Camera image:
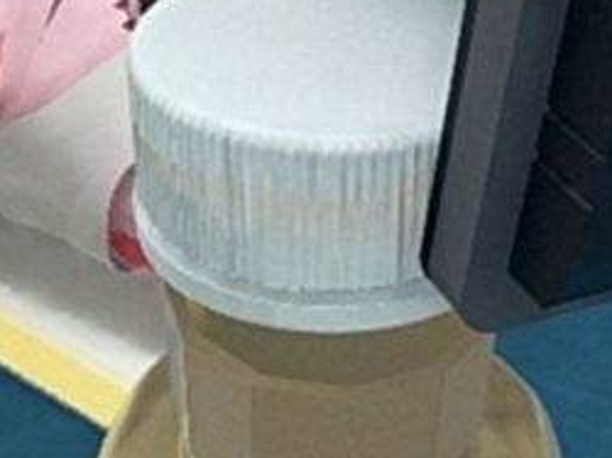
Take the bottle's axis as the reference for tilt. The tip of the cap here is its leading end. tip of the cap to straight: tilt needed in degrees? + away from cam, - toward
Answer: +3°

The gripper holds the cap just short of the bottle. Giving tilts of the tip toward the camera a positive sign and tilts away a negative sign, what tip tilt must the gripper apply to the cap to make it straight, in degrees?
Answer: -3°

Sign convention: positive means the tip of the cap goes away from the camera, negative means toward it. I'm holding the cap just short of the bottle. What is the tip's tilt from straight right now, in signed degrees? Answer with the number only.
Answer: -3

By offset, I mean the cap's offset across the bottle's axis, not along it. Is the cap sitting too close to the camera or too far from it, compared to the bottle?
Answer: Too far

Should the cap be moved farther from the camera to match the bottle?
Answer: No
